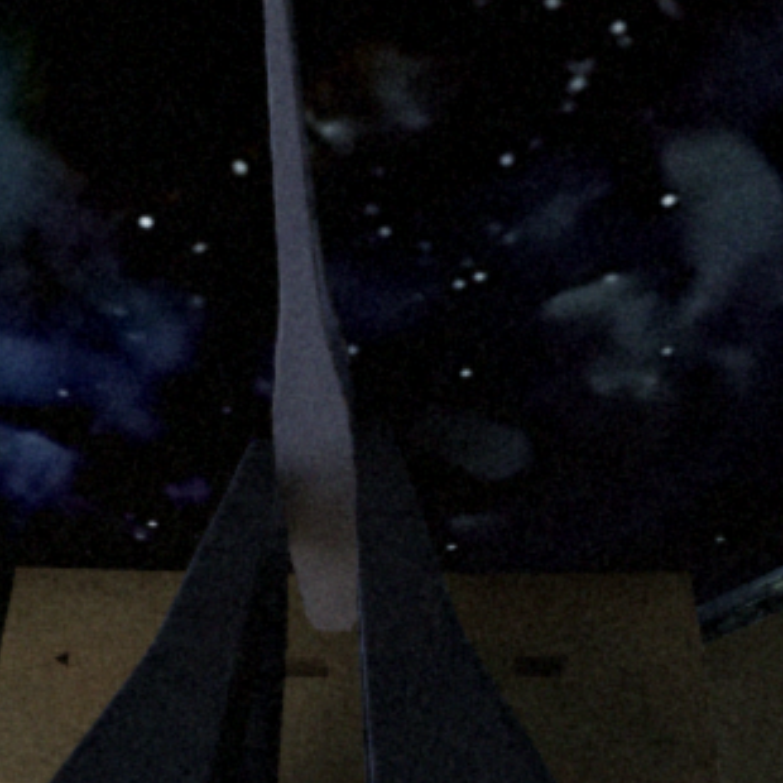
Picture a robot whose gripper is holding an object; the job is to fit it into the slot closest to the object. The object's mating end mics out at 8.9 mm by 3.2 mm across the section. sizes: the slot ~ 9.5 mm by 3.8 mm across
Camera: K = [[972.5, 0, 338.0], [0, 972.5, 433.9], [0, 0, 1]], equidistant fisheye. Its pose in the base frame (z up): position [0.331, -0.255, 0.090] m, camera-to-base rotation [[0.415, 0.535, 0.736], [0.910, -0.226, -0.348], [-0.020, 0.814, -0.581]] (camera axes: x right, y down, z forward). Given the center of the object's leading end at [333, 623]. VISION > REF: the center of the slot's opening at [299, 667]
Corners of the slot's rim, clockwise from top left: [271, 656], [327, 657], [327, 677], [270, 676]
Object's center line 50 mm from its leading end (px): [319, 482]
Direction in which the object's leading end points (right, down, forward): [0.03, 0.49, 0.87]
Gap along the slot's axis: 10.5 mm
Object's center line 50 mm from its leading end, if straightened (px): [325, 444]
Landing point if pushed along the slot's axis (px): [334, 648]
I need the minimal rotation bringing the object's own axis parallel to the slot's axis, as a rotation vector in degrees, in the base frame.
[-2, -5, -1]
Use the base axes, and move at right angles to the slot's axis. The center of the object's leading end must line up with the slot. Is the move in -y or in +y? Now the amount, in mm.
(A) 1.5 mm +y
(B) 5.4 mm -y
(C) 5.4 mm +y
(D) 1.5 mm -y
B
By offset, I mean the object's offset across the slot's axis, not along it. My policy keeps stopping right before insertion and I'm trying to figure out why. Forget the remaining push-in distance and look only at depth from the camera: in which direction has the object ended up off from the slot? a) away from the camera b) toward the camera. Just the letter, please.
a
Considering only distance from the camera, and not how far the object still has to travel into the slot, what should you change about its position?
Move it closer to the camera
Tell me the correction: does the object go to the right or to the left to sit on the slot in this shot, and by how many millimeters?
To the left, 6.2 millimeters
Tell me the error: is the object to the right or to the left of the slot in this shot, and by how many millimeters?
To the right, 6.2 millimeters
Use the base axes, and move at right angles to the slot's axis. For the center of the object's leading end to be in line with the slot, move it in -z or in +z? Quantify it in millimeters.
+z, 3.4 mm
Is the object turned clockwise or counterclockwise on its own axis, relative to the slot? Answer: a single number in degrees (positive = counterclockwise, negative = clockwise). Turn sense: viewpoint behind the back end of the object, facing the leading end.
0
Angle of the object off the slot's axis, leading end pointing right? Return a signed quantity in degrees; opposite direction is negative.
1
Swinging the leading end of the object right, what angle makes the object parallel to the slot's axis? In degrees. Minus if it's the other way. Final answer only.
-1
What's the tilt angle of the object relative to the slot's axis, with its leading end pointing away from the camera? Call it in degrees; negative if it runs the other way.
6
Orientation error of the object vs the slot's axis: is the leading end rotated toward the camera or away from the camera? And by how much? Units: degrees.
Away, 6°
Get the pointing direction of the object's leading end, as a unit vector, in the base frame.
[0.92, -0.39, -0.10]
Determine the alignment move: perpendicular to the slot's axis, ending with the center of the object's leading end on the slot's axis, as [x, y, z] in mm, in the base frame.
[-2.4, -5.4, 3.4]
